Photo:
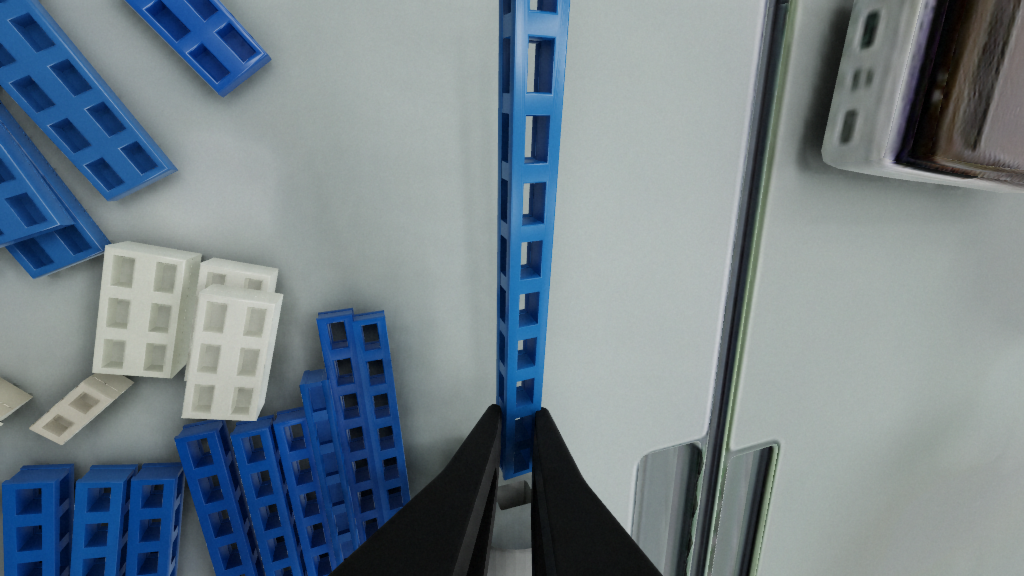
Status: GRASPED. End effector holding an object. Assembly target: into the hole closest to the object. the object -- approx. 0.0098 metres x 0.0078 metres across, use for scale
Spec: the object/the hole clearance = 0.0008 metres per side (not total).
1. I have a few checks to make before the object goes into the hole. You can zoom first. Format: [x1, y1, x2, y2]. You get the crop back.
[370, 326, 620, 576]
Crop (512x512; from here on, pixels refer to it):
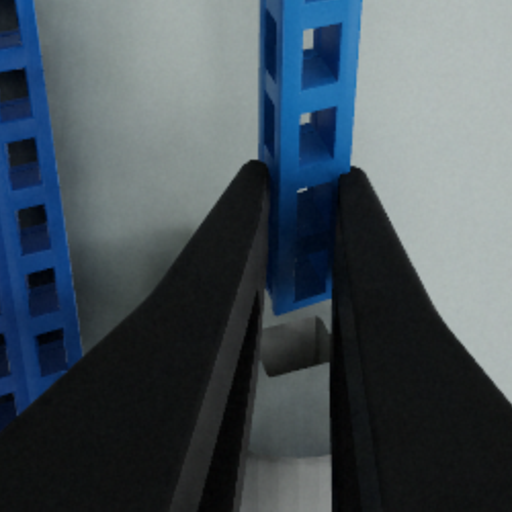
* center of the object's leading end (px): [298, 284]
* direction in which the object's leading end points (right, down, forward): [-0.02, 0.90, 0.44]
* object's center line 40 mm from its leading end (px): [308, 43]

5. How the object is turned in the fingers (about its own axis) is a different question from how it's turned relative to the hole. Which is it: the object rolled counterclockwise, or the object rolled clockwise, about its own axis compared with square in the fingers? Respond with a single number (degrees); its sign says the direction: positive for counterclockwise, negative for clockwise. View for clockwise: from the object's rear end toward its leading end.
25
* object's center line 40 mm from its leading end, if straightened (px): [306, 10]
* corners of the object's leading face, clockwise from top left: [256, 272], [320, 253], [342, 296], [275, 318]
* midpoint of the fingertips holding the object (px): [303, 199]
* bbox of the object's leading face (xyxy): [256, 253, 342, 318]
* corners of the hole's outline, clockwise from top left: [248, 332], [319, 315], [343, 358], [268, 378]

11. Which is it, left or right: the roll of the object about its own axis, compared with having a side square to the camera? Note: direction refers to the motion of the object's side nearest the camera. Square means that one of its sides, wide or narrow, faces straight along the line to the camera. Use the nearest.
right

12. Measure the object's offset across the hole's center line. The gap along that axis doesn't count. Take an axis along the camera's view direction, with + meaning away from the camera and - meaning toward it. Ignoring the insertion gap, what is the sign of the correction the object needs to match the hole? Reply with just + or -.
+

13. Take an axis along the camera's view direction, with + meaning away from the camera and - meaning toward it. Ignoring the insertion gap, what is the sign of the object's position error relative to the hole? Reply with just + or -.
-
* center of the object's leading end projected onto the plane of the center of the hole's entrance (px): [296, 360]

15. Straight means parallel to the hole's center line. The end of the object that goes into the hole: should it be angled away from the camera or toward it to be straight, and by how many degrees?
Toward the camera, 13°

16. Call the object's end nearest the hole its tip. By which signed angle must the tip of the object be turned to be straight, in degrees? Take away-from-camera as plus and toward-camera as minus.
-13°
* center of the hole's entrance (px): [295, 345]
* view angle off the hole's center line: 49°
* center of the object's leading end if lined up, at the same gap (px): [297, 270]
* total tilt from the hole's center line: 13°
